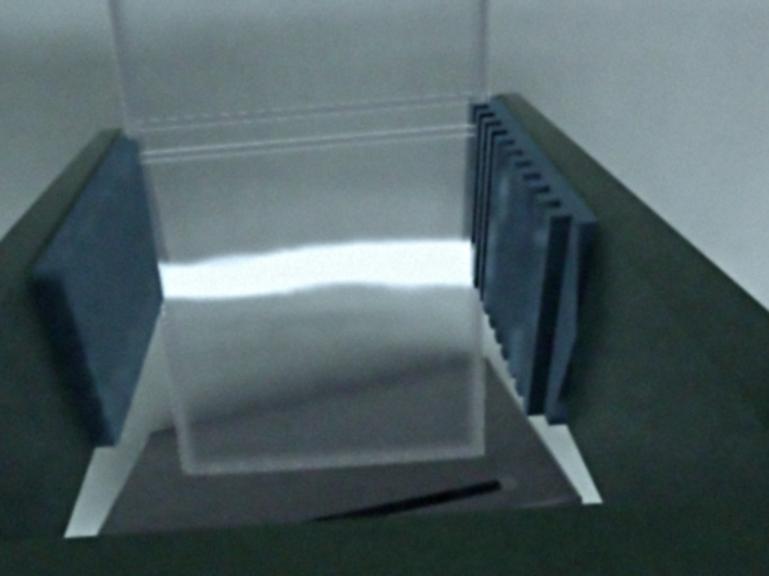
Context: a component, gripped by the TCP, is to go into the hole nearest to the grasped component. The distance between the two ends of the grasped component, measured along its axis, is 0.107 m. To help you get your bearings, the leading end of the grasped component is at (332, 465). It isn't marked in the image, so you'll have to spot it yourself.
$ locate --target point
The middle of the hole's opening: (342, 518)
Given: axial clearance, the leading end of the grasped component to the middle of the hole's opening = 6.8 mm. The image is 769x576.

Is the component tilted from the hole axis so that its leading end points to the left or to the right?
left
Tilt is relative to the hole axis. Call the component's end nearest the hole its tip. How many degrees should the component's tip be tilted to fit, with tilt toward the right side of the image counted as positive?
9°
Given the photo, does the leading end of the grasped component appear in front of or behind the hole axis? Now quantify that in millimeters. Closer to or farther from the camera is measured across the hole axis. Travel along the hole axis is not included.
behind, 6.6 mm
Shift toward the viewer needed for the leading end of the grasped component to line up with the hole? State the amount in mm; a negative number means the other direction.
+6.6
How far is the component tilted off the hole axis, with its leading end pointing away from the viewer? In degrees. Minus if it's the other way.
+2
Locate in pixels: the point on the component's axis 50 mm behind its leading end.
(309, 155)
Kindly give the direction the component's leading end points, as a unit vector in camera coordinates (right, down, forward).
[0.08, 0.91, 0.42]
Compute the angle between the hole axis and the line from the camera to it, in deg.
60°
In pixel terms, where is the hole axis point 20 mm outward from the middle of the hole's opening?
(313, 410)
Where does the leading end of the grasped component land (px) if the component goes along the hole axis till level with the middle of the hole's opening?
(341, 499)
